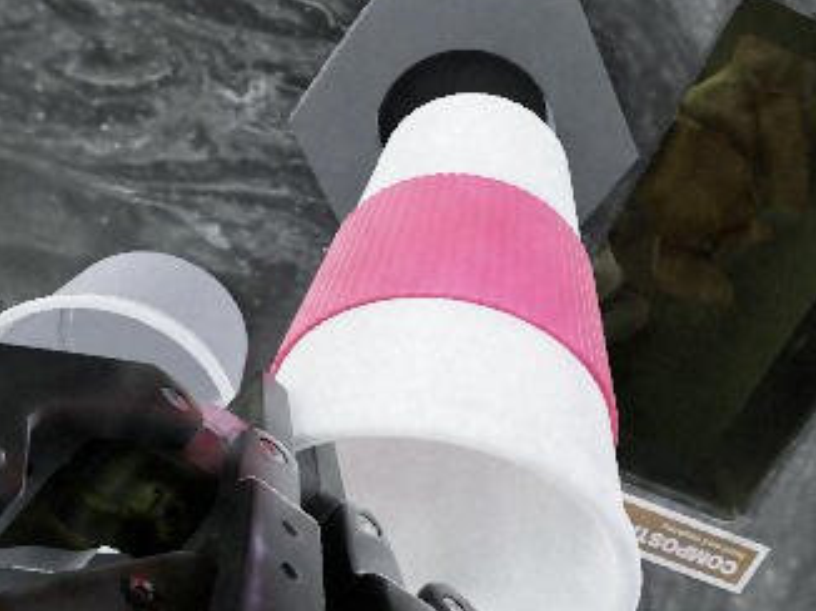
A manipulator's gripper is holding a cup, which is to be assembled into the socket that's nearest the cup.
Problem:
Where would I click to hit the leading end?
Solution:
(474, 175)
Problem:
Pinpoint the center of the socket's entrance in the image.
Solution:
(464, 139)
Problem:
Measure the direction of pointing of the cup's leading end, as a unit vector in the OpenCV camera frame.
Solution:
[0.11, -0.52, 0.85]
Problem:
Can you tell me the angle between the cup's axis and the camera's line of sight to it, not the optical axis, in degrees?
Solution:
32°
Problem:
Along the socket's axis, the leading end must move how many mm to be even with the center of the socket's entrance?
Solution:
Hard to tell at this size: roughly 21 to 55 mm. A closer look would help.
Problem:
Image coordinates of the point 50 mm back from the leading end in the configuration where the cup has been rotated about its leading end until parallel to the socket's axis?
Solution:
(482, 226)
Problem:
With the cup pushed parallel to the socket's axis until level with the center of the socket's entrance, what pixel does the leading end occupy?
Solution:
(471, 151)
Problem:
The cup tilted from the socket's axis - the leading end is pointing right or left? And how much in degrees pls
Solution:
right, 8°
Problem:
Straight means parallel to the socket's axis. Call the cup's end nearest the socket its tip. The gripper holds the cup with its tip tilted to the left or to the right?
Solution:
The tip is tilted to the right.
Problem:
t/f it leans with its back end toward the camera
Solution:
false
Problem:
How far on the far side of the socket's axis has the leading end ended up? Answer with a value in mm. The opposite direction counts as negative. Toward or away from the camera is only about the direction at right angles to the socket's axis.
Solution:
6
